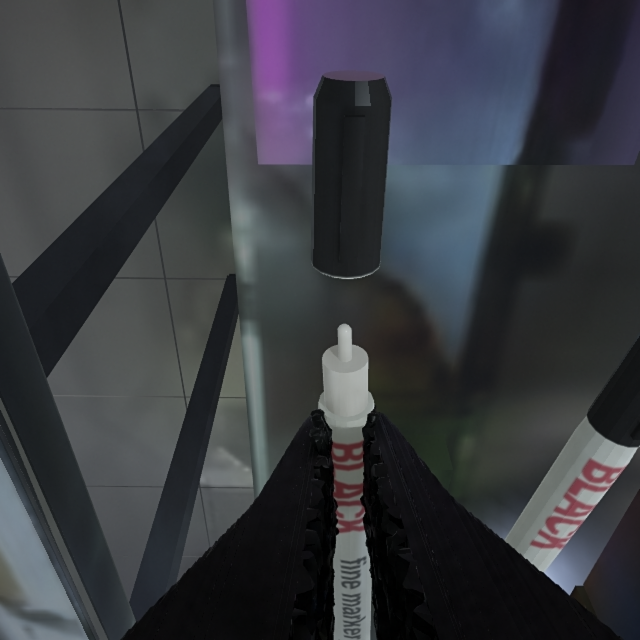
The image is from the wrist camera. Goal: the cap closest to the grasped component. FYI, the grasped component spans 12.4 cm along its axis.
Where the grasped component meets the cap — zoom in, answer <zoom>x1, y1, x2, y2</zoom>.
<zoom>220, 150, 490, 420</zoom>
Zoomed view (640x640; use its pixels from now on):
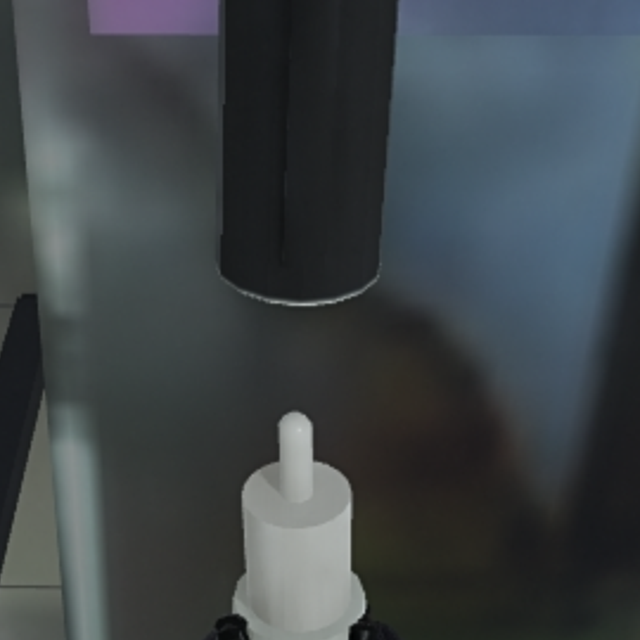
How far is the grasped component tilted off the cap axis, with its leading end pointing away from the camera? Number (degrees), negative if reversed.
-1
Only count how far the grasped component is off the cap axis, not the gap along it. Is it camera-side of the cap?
Yes.
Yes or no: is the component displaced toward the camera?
Yes
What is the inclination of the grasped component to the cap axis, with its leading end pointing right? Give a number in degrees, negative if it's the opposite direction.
-3
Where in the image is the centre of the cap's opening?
[297, 267]
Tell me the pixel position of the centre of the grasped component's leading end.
[294, 414]
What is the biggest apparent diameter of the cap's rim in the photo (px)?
139
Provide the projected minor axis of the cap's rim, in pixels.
65
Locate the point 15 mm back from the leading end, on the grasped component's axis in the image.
[298, 583]
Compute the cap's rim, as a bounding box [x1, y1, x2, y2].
[228, 237, 367, 301]
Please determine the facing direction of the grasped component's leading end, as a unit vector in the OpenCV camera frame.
[-0.05, -0.82, -0.57]
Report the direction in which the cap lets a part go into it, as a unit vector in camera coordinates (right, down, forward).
[0.01, -0.83, -0.56]
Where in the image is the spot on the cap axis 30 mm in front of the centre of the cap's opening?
[282, 618]
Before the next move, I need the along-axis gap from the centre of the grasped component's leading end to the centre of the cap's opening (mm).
9
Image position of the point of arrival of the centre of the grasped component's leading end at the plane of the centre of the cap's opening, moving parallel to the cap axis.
[300, 289]
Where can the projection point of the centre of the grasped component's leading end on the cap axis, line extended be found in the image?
[292, 391]
